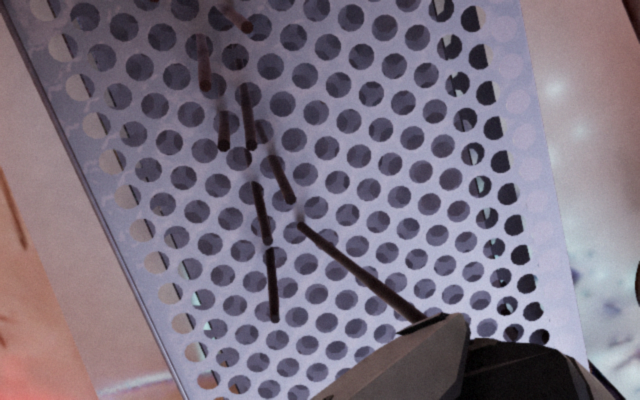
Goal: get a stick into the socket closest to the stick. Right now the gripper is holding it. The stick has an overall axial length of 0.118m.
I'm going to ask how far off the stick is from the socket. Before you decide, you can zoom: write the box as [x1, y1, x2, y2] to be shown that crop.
[240, 180, 360, 300]
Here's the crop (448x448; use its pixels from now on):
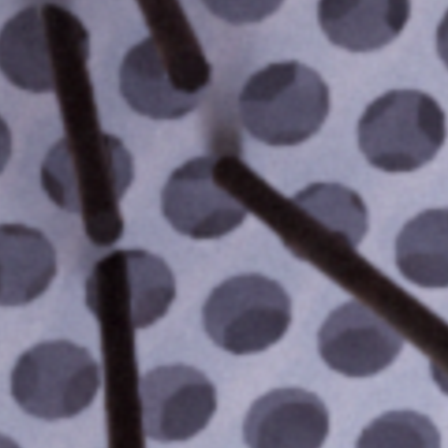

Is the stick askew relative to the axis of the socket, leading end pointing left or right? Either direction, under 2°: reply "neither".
left

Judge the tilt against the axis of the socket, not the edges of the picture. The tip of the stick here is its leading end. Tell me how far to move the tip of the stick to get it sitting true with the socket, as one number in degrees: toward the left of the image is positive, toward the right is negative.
-9.2°

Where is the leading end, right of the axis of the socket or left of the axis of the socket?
right

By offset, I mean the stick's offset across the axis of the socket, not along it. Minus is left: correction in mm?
-2.5 mm

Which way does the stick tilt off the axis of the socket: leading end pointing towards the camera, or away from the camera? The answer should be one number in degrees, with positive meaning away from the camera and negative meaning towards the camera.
9.3

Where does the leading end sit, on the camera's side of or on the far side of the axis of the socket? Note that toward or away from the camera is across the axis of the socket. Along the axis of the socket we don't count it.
camera's side

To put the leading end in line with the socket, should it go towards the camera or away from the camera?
away
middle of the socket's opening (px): (206, 198)
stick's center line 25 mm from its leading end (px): (304, 233)
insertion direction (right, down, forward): [-0.16, -0.35, 0.92]
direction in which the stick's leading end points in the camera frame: [-0.26, -0.15, 0.95]
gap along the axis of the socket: 0.9 mm
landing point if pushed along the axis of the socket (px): (227, 169)
